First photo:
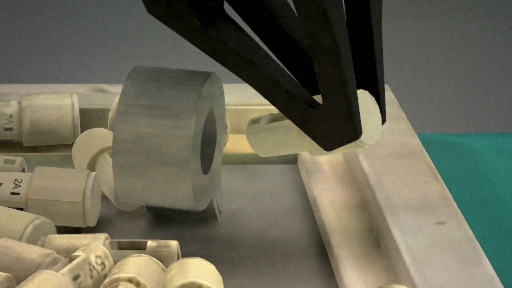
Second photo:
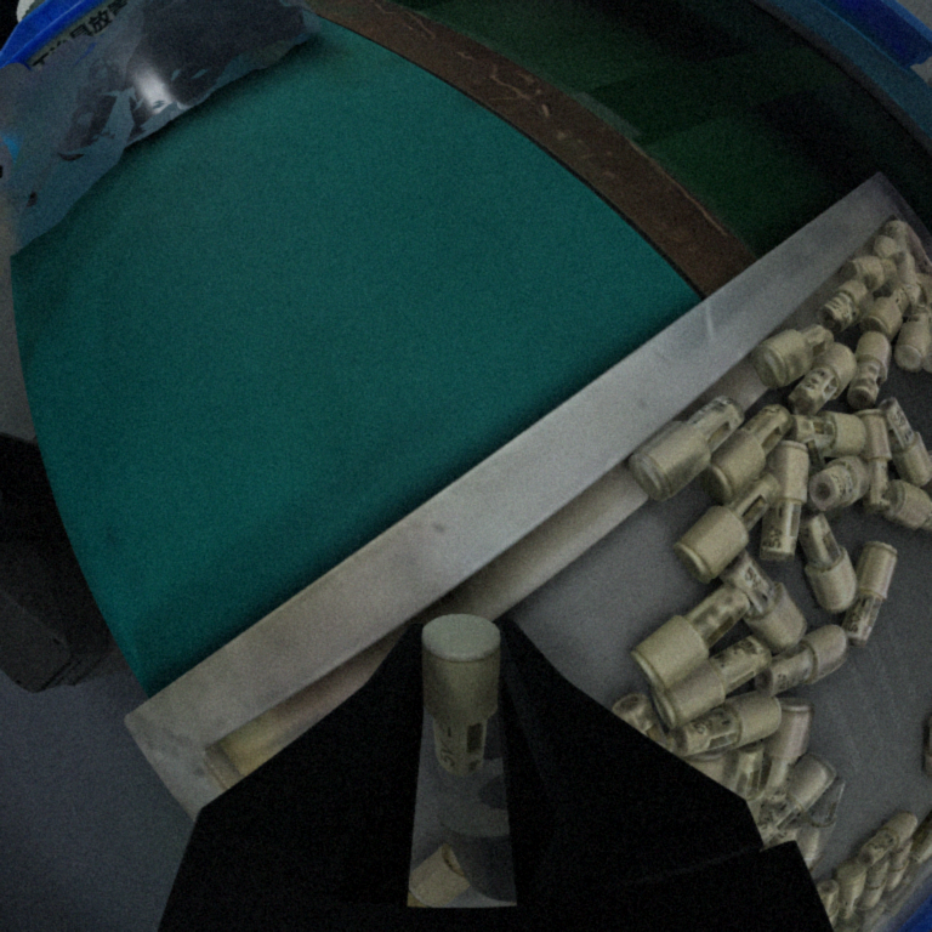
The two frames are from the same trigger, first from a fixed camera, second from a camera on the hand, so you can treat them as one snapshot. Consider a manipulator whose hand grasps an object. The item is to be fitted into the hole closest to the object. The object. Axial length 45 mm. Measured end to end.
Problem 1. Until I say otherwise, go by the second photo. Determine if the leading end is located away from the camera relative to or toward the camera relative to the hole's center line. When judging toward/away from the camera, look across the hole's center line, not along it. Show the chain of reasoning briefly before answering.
The second photo: leading end at (459, 759), hole at (514, 787)
The first photo: leading end at (257, 137), hole at (208, 141)
Let g be the gap along the axis, d the offset away from the second photo's camera, and s the offset to the right in the second photo
s ≈ -11.8 mm
In the second photo it looks 13.0 mm out along the axis: 0.86 g + 0.51 d + 0.02 s = 13.0
In the first photo it looks -3.2 mm across the axis (down is positive): 0.89 d + 0.47 s = -3.2
Solving: g = 13.8 mm, d = 2.6 mm
Answer: away
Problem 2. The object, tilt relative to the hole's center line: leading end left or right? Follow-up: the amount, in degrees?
left, 15°
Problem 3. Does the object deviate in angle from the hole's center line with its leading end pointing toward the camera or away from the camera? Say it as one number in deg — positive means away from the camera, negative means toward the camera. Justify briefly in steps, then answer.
If it were straight, the object would be seen about 65° from end-on
It's seen about 42° from end-on
Its back end leans 65 - 42 = 23° toward the camera, so its leading end points away from the camera
Answer: 23
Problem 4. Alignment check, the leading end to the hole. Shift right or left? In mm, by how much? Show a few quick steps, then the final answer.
Leading end at (459, 759), hole at (514, 787)
Gap along the axis ≈ 14.0 mm
Pushed straight in, it lands at (474, 796)
Its miss has a component of 40.8 px left
Scale that way ≈ 3.47 px/mm
Offset = 40.8 / 3.47 = 11.8 mm
Answer: right, 11.8 mm
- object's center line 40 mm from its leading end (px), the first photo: (355, 119)
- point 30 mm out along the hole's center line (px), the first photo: (296, 151)
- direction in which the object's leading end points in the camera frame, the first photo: [-0.80, 0.14, 0.58]
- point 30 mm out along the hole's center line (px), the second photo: (482, 701)
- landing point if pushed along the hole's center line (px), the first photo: (217, 133)
